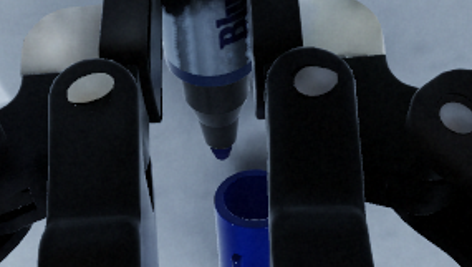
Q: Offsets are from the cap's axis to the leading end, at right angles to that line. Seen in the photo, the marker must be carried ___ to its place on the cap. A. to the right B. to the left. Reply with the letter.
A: A
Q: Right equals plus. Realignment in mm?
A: 6.6 mm
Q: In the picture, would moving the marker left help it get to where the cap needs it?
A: No
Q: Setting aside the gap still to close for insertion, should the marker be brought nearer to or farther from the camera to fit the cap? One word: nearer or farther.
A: nearer
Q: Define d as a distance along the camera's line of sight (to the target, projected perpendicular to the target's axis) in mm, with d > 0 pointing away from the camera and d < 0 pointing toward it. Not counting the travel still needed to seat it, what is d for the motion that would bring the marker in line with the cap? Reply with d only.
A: -2.5
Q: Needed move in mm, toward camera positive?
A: 2.5 mm
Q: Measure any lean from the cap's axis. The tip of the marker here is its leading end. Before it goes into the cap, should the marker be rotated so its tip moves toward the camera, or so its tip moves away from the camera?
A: It should be rotated so its tip moves toward the camera.
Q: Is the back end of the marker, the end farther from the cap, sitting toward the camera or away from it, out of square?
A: Toward the camera
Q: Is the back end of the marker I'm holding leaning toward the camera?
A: Yes.
